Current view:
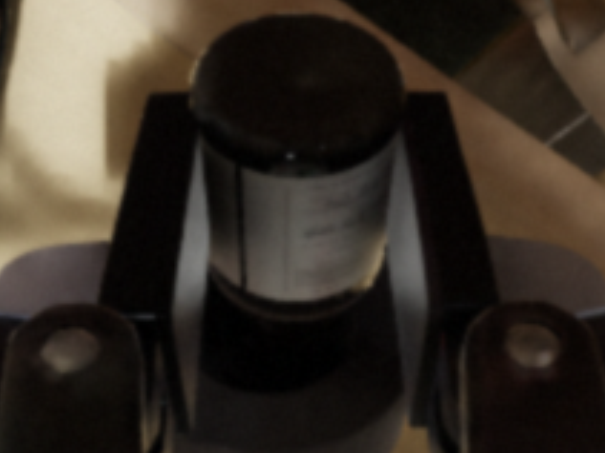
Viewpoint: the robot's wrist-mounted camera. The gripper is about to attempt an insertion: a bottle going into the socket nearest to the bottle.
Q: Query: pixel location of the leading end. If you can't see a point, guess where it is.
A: (292, 284)
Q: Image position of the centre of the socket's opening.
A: (267, 319)
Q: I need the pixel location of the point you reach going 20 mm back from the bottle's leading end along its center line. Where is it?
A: (294, 208)
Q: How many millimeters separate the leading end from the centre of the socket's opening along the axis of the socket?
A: 4 mm
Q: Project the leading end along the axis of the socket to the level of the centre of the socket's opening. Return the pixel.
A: (291, 298)
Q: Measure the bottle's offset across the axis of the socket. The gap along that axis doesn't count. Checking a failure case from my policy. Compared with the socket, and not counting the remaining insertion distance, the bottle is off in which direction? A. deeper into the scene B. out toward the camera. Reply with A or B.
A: A
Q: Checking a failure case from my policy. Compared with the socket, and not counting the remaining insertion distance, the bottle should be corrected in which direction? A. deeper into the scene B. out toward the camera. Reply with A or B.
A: B
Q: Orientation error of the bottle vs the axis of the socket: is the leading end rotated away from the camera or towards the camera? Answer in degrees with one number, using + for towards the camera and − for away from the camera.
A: -4
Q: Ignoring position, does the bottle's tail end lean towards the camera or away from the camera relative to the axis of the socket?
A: towards
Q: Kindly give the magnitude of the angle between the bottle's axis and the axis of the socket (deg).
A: 4
